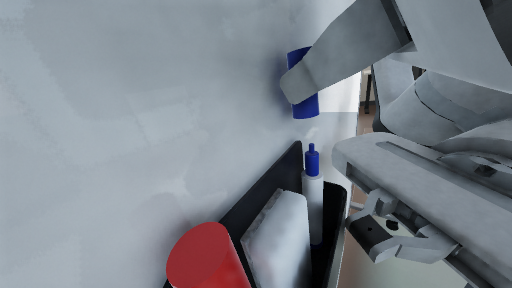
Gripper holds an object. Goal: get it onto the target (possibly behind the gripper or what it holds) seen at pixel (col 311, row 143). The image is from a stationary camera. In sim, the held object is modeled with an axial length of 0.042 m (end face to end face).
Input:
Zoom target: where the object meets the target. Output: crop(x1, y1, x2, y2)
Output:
crop(250, 80, 350, 180)
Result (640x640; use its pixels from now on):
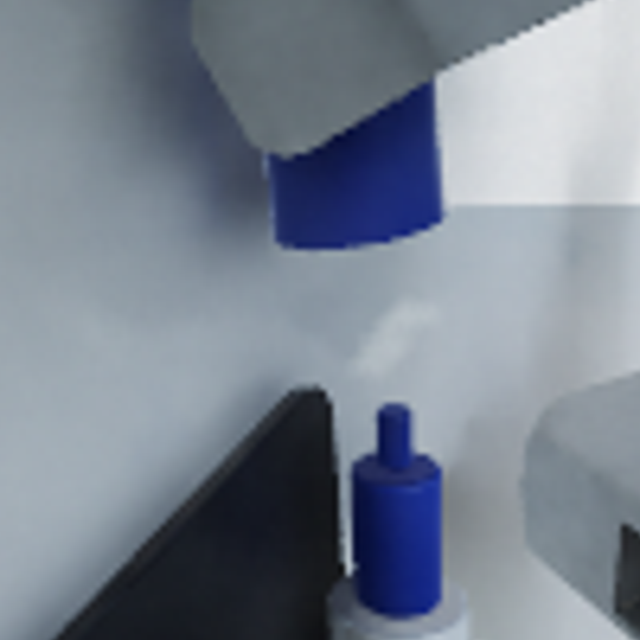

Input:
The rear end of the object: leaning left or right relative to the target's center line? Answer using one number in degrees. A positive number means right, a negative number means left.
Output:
-2

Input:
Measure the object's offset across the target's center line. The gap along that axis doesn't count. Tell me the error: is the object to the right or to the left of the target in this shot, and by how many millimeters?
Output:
To the left, 3.2 millimeters

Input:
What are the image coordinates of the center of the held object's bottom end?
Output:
(356, 224)

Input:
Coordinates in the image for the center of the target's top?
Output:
(393, 407)

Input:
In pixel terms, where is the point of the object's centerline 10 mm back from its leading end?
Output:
(348, 137)

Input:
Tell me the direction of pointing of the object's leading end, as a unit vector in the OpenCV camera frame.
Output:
[0.21, 0.90, 0.37]

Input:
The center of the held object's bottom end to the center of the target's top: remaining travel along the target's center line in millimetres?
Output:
23.0 mm

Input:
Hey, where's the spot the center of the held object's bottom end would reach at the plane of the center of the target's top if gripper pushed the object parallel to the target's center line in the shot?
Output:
(366, 405)
